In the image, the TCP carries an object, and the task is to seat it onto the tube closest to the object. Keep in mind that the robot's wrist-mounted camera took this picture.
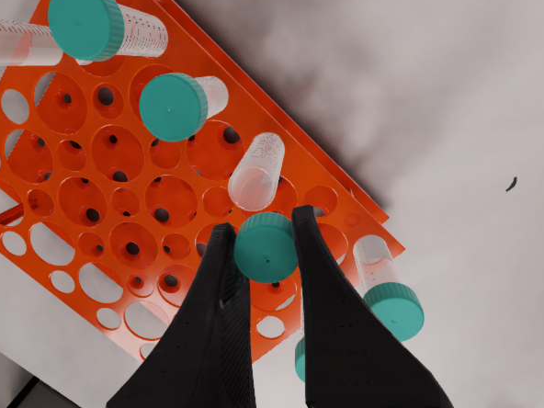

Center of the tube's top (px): (251, 188)
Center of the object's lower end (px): (268, 241)
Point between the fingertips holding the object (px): (267, 230)
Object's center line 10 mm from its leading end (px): (266, 254)
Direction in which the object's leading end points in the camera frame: [0.16, -0.44, 0.88]
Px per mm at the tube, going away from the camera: 2.8
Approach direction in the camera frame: [0.18, -0.43, 0.89]
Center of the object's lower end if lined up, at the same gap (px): (248, 196)
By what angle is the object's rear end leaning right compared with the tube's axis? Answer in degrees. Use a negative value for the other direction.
+1
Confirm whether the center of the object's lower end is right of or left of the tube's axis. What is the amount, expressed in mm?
10.4 mm right
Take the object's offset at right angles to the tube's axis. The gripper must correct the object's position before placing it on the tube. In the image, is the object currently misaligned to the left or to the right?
To the right
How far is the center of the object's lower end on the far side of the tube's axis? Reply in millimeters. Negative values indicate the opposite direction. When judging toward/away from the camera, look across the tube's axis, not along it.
+13.3
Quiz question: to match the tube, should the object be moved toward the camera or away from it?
Toward it
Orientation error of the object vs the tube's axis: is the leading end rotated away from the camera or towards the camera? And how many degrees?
0 degrees
